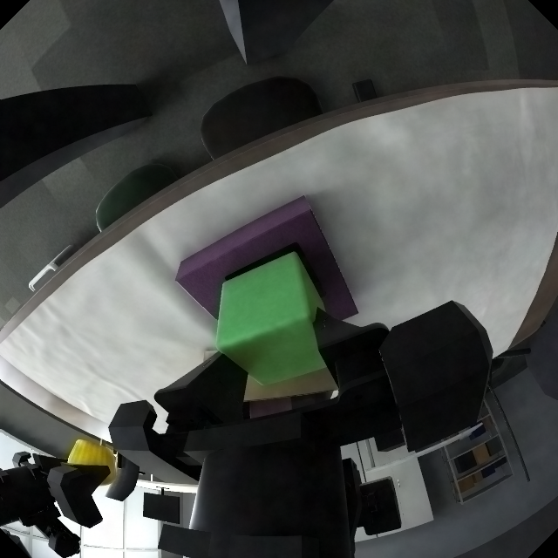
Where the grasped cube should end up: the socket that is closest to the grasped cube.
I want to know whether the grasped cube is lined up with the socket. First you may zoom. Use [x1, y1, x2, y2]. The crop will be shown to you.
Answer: [160, 180, 350, 370]
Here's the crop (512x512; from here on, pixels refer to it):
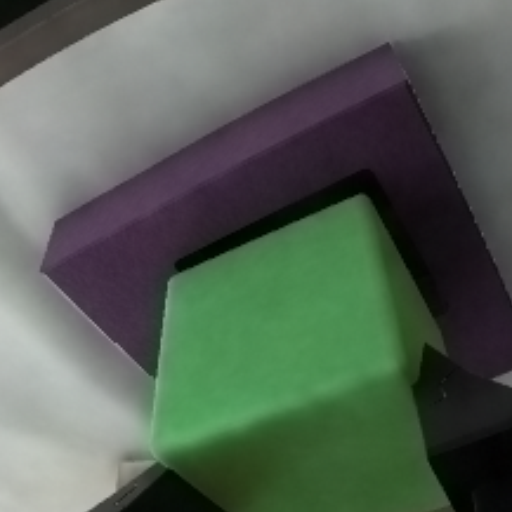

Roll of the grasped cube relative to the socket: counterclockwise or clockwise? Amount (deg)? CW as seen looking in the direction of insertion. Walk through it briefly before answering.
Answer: Across its leading end, its midline runs from (222, 340) to (406, 266)
Matched to the socket, that would run from (224, 342) to (405, 264)
So it's rolled about 2° clockwise
Answer: 2° clockwise

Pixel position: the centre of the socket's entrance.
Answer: (318, 288)

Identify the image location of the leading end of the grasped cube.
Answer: (311, 305)

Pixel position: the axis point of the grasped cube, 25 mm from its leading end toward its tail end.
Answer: (317, 370)

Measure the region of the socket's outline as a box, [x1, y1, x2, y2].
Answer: [170, 165, 451, 383]

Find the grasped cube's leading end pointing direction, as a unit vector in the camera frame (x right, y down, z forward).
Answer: [-0.08, -0.64, 0.76]

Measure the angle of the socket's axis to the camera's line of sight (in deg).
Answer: 42

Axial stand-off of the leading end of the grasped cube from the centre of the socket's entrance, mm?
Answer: 3.7 mm

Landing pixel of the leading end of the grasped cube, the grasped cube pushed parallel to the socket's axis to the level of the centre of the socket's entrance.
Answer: (310, 296)

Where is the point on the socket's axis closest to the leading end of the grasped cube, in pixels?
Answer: (320, 297)

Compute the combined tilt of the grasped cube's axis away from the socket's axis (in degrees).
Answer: 1

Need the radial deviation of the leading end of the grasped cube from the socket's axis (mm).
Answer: 4.0
